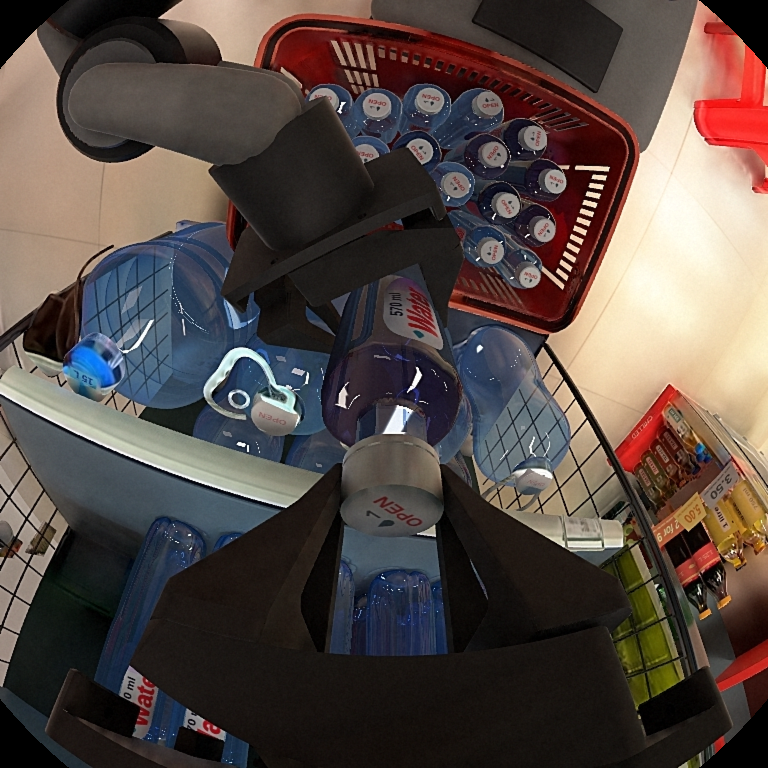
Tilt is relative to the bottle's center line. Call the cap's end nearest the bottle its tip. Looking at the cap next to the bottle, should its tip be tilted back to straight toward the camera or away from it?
Its tip should be tilted back away from the camera.

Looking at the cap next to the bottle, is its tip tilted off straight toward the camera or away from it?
Its tip is tilted off toward the camera.

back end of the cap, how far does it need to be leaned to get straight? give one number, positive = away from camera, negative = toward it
-1.6°

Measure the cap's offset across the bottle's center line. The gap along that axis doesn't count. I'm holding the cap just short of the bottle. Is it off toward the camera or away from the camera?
It's off toward the camera.

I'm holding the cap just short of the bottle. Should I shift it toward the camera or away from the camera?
I should shift it away from the camera.
